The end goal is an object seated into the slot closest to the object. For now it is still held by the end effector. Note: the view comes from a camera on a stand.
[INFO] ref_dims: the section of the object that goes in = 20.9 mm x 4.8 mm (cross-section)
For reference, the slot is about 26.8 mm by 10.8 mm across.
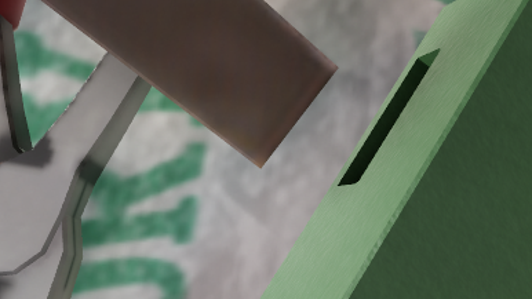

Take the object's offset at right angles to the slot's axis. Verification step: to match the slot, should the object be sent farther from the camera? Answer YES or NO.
NO

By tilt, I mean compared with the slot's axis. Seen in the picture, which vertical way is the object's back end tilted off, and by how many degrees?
Up, 4.1°

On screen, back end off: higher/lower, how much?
Higher, 4.1°

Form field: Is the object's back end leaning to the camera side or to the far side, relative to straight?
The back end leans 5.0° to the camera side.

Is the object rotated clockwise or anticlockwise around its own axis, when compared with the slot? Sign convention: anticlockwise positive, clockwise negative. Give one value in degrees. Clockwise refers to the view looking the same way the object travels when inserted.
-11.1
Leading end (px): (298, 117)
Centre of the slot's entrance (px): (389, 117)
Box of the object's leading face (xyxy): [256, 67, 341, 169]
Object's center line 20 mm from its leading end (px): (199, 36)
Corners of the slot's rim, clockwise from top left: (417, 57), (442, 46), (357, 183), (336, 186)
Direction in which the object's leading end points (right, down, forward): [0.70, 0.58, 0.41]
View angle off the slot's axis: 76.7°
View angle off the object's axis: 76.2°
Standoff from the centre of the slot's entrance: 11.7 mm
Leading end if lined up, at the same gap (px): (331, 75)
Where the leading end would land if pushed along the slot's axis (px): (356, 158)
